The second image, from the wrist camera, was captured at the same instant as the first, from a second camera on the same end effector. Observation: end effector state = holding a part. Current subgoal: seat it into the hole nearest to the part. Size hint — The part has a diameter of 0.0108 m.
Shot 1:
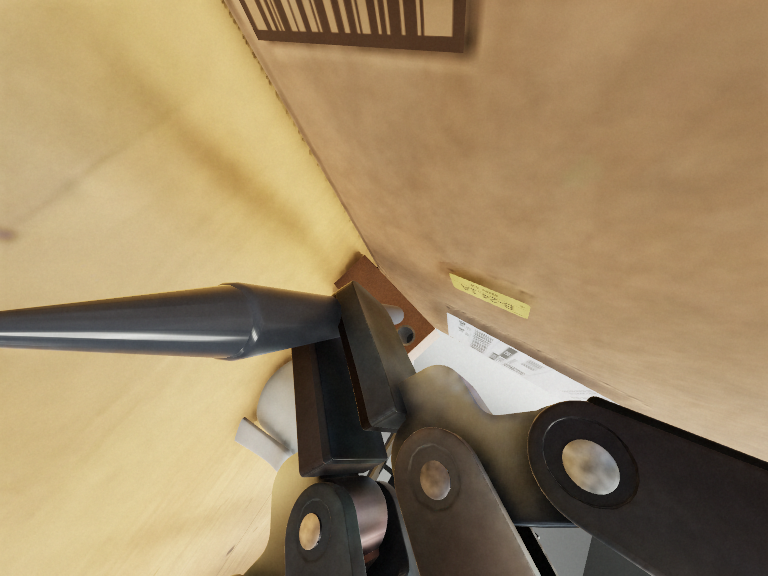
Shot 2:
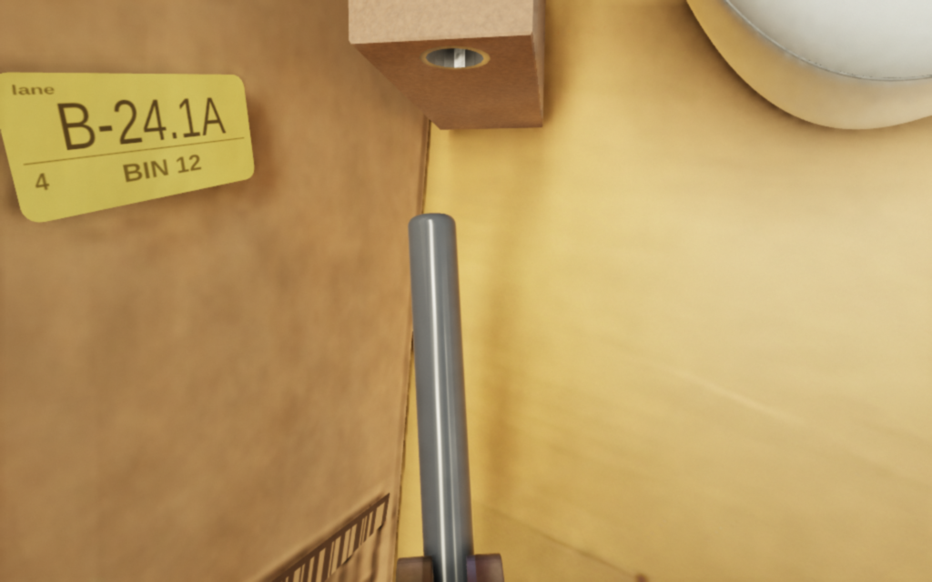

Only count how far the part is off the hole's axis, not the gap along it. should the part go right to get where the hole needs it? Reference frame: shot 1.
no
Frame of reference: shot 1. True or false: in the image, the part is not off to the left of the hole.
True
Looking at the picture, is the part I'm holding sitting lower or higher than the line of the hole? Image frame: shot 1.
higher
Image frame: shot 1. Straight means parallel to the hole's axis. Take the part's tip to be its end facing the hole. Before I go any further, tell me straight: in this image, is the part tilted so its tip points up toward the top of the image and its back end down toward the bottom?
Yes
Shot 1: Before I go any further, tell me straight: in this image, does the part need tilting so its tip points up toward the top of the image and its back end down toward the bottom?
No
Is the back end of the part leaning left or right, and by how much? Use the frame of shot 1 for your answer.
Right, 2°
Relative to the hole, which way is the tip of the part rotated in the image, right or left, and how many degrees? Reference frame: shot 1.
Left, 2 degrees
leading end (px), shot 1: (395, 314)
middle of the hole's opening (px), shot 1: (405, 335)
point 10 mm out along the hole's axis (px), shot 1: (402, 333)
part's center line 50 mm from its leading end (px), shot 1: (372, 315)
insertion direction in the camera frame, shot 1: [0.28, 0.29, 0.92]
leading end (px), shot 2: (431, 216)
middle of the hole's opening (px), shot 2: (454, 58)
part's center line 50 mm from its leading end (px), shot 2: (443, 442)
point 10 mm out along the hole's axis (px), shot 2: (454, 107)
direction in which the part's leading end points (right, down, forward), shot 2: [-0.06, -0.99, 0.10]
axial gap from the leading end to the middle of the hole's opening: 33 mm
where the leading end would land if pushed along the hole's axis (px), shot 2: (432, 68)
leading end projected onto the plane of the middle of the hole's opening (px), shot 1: (406, 323)
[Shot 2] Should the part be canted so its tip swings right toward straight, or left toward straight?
Right
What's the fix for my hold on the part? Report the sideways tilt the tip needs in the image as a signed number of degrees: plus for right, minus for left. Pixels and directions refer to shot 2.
3°
